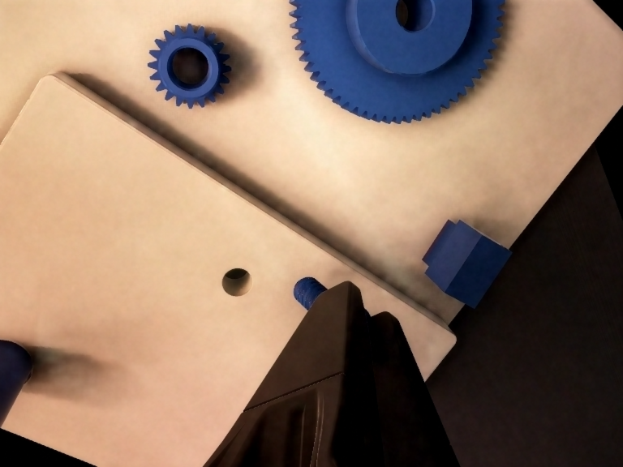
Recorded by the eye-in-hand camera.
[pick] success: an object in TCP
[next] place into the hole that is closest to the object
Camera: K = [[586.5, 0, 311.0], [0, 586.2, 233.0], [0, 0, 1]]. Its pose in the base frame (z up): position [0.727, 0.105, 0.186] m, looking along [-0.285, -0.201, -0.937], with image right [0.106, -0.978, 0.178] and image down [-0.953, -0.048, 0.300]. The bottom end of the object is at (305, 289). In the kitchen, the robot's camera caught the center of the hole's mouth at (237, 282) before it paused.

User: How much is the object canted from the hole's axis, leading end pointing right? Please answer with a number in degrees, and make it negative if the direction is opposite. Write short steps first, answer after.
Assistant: Leading end at (305, 289)
10 mm back along its center line: (320, 302)
If it were straight, that would be at (311, 303)
The difference has a component of 8.4 px right
At about 3.63 px/mm, that's 8.4 / 3.63 = 2.3 mm
Its tail end leans asin(2.3 / 10) = 13° that way, so its leading end points left
Answer: -13

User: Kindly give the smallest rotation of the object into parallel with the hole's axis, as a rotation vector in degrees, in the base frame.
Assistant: [-14, -2, 0]

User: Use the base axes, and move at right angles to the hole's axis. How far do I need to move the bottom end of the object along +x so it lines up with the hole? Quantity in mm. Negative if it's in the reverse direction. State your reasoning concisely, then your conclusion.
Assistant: Move right ≈ -18.8 mm, along [0.34, -0.94, 0.00]
Move to the far side ≈ -3.5 mm, along [-0.94, -0.34, 0.00]
x: -18.8 × 0.34 + -3.5 × -0.94 = -3.1 mm
Answer: -3.1

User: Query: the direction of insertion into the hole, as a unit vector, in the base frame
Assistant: [0.00, 0.00, -1.00]
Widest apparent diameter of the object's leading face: 28 px
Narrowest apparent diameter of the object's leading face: 24 px
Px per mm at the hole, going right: 3.3
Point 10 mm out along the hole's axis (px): (239, 295)
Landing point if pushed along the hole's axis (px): (299, 274)
